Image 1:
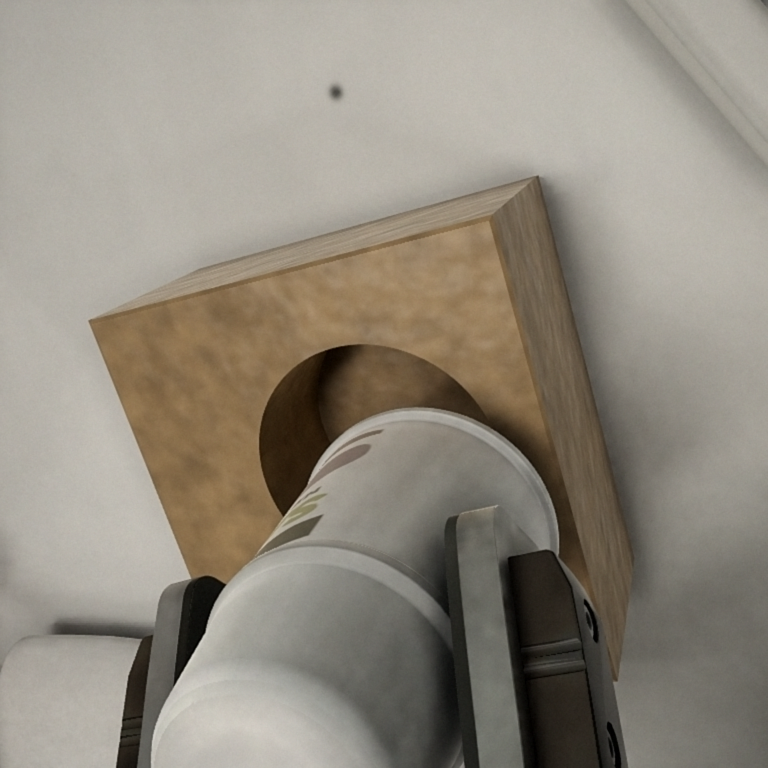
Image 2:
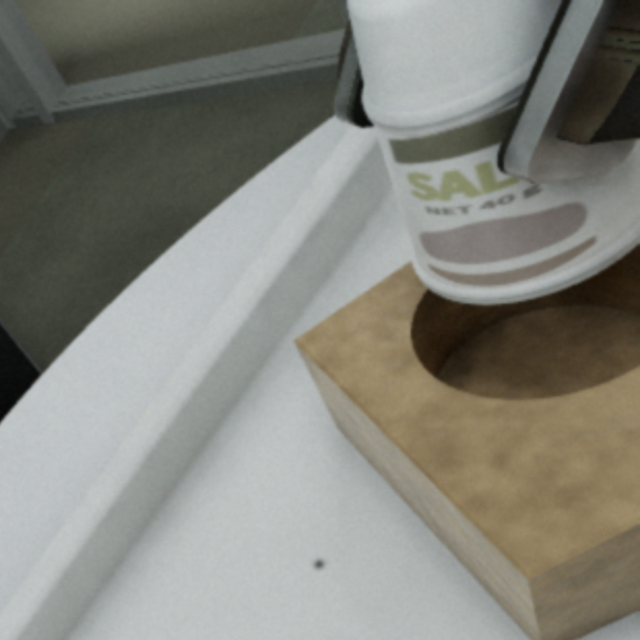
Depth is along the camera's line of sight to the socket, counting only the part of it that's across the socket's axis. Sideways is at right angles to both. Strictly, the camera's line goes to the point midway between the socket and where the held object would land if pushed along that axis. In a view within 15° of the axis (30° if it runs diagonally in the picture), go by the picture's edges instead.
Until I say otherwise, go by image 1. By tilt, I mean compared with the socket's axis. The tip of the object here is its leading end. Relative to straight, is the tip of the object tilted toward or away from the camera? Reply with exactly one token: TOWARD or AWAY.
AWAY
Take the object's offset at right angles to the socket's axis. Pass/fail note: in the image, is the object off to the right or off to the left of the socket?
Off to the right
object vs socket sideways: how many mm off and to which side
14.2 mm, right
